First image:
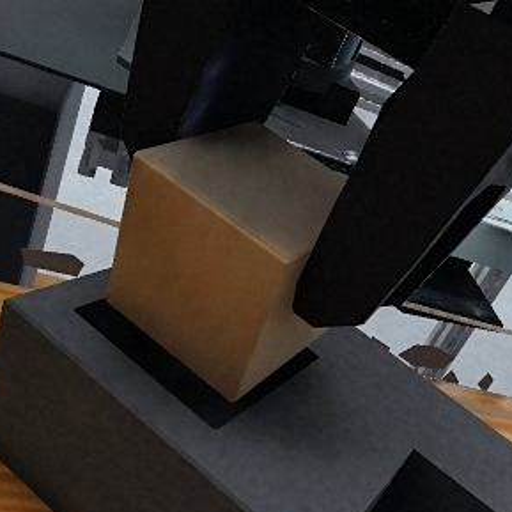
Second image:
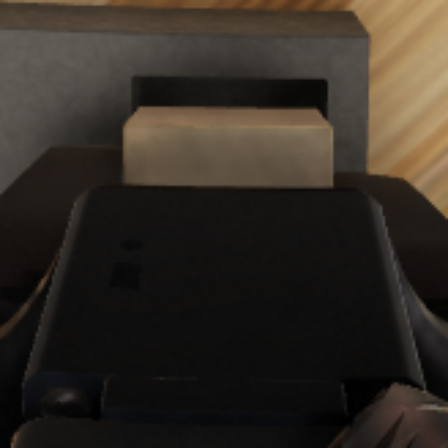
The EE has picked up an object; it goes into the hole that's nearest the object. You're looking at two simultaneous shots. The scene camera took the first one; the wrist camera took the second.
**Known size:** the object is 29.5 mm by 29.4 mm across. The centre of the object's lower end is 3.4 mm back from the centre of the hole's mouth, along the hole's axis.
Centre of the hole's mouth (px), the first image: (206, 335)
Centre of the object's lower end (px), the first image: (224, 316)
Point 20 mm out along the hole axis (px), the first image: (245, 245)
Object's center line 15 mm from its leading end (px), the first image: (245, 252)
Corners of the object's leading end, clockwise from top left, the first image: (103, 301), (217, 247), (329, 329), (231, 405)
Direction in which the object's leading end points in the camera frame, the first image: [-0.35, 0.75, 0.56]
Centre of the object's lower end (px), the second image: (227, 195)
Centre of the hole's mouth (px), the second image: (228, 171)
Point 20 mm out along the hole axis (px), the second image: (228, 206)
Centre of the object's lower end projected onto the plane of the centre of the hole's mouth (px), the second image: (227, 189)
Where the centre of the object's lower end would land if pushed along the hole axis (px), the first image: (217, 330)
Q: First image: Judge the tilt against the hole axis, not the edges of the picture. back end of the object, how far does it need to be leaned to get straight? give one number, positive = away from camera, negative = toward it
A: +7°
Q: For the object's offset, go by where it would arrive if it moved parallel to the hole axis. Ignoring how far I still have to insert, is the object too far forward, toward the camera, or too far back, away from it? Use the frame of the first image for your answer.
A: It's too far back.
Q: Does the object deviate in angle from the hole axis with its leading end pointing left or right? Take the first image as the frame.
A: Right
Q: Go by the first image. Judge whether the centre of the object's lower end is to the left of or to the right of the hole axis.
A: Right
